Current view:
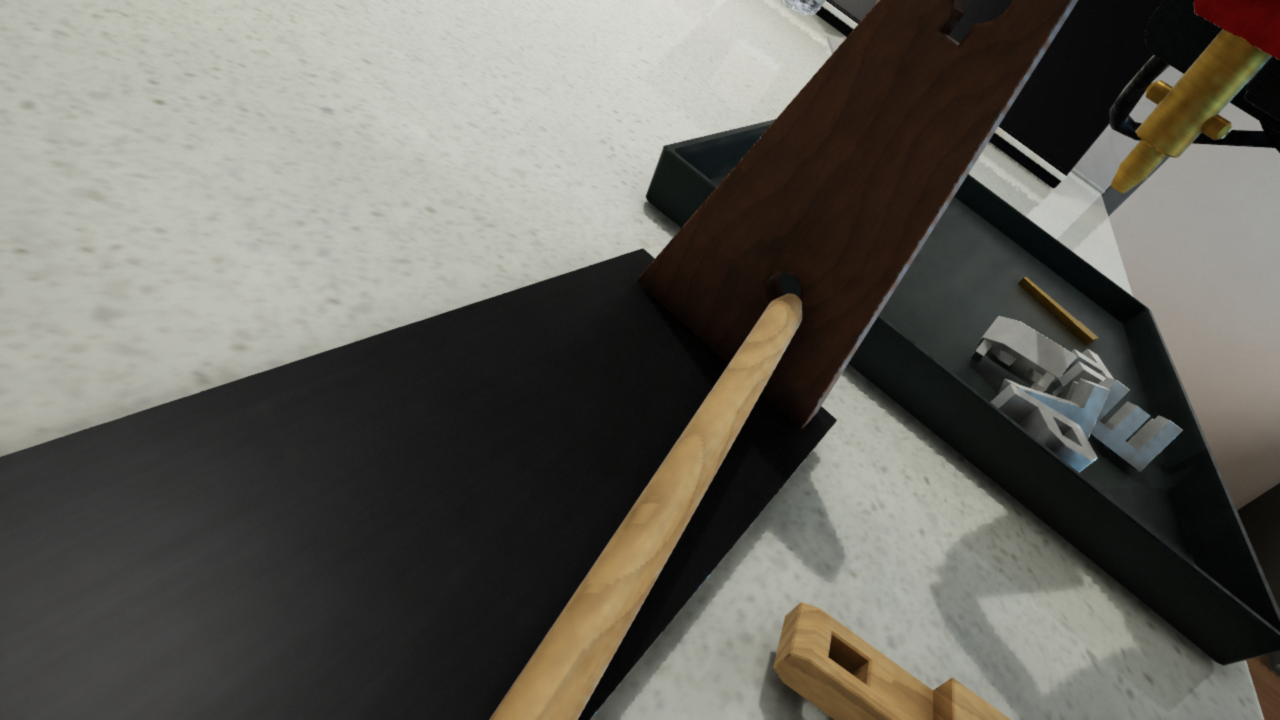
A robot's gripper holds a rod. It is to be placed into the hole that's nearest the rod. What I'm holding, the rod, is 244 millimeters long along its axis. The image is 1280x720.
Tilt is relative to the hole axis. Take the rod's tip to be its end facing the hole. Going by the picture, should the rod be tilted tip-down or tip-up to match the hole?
tip-down
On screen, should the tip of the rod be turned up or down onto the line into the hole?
down
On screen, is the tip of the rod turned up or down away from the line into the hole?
up
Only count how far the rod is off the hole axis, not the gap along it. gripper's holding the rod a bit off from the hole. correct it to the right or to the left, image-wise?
to the left
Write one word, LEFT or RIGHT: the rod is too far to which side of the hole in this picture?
RIGHT
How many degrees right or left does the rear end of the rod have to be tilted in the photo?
6° left.
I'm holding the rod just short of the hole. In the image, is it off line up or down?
down
